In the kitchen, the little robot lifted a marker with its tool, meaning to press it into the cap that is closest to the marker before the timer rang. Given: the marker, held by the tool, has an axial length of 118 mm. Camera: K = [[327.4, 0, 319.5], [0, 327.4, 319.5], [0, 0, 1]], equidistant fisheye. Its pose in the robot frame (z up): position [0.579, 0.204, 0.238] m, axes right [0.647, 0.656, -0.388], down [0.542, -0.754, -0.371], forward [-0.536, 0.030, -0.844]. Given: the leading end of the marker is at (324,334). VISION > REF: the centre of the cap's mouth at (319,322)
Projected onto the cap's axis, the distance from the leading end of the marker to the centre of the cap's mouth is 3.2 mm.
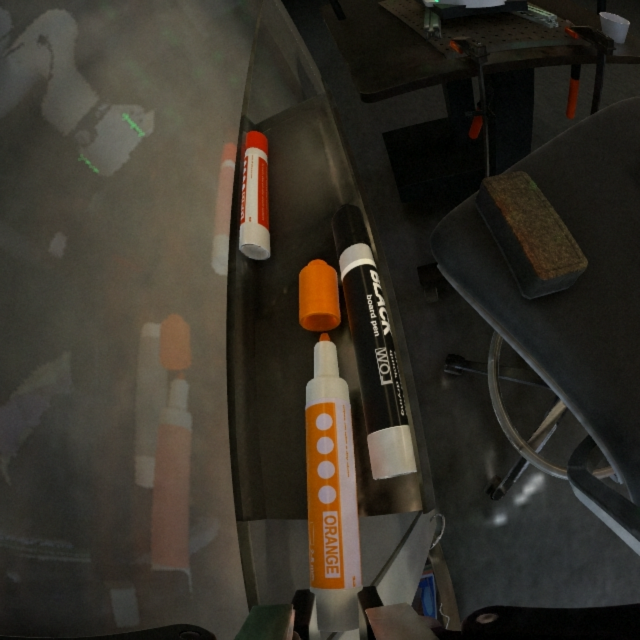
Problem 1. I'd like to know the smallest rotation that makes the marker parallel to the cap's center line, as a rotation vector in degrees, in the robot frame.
[7, 7, -4]
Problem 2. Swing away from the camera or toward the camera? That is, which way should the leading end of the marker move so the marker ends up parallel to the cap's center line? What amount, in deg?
Toward, 10°
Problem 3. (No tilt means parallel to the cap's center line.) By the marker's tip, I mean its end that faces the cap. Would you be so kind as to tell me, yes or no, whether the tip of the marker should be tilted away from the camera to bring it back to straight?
No
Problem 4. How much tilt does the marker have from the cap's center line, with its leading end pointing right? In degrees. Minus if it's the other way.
0
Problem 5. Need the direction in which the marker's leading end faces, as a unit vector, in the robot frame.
[-0.77, 0.60, -0.23]
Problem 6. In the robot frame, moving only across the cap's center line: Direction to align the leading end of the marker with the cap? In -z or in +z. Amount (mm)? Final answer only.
+z, 5.2 mm
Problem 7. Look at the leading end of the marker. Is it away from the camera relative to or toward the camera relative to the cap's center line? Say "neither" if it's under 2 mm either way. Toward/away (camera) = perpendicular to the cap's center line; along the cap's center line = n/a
Away
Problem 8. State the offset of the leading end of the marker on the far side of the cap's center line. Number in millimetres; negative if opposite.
4.9
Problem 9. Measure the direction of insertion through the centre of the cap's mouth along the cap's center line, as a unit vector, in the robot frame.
[-0.75, 0.66, -0.06]
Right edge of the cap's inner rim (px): (336,321)
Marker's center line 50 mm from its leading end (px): (328,445)
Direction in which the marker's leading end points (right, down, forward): [-0.02, -0.78, 0.62]
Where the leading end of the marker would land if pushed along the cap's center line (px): (324,327)
